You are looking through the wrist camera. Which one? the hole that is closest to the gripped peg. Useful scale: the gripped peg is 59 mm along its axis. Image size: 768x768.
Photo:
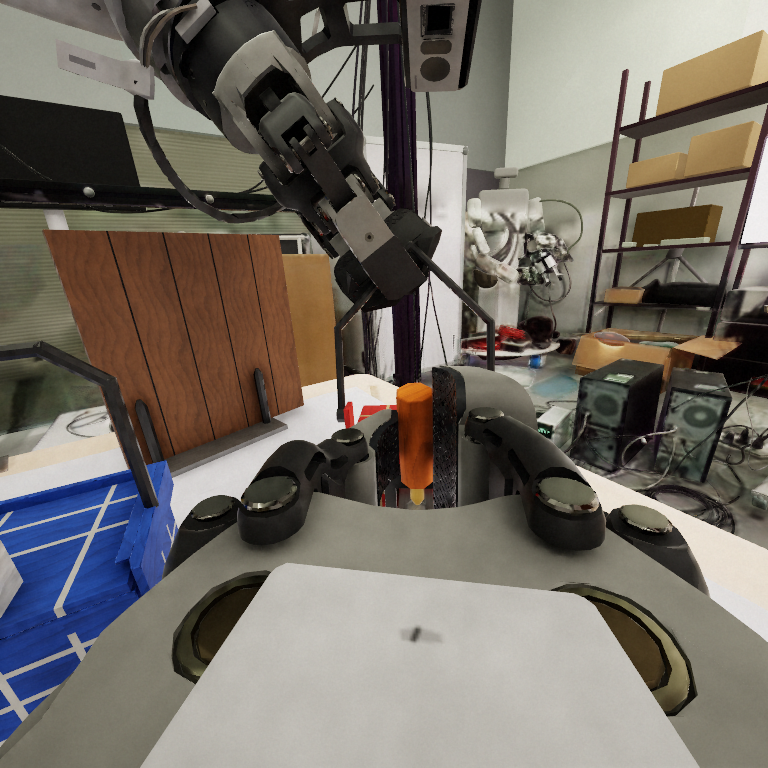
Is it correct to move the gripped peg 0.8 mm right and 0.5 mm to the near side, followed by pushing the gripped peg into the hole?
No. That move goes the wrong way. Swing the gripped peg's back end 11.7° to the far side, pivoting on its bottom. Move the gripped peg 0.8 mm left and 0.5 mm to the near side. Then guide it straight in.
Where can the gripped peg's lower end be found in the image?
[417, 502]
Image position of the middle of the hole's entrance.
[415, 506]
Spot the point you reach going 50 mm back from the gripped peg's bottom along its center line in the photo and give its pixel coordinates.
[414, 411]
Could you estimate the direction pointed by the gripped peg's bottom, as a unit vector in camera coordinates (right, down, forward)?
[0.07, 0.85, 0.51]
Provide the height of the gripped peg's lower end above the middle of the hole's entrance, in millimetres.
2.0 mm
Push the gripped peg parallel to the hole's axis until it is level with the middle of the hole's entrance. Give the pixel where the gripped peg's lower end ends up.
[417, 506]
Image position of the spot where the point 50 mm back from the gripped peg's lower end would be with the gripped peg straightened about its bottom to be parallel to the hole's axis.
[414, 398]
